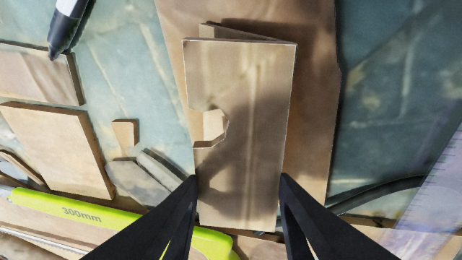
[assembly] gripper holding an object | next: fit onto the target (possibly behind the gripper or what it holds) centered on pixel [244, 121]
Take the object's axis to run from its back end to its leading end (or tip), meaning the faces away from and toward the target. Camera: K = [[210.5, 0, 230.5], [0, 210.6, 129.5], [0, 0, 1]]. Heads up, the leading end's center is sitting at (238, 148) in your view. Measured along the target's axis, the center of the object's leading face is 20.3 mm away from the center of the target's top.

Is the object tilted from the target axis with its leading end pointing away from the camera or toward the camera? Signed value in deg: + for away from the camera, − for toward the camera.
8
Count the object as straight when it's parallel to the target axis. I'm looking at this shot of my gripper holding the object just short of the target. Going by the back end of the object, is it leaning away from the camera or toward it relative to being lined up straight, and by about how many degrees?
Toward the camera, 8°
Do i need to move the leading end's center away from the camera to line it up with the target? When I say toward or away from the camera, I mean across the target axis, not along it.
no
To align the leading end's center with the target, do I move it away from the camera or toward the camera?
toward
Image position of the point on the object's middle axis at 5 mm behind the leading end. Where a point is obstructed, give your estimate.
(238, 153)
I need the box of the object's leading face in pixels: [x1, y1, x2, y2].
[184, 36, 294, 222]
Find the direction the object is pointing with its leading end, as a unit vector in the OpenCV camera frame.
[0.04, -0.43, 0.90]
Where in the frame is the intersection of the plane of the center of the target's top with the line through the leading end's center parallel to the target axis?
(244, 129)
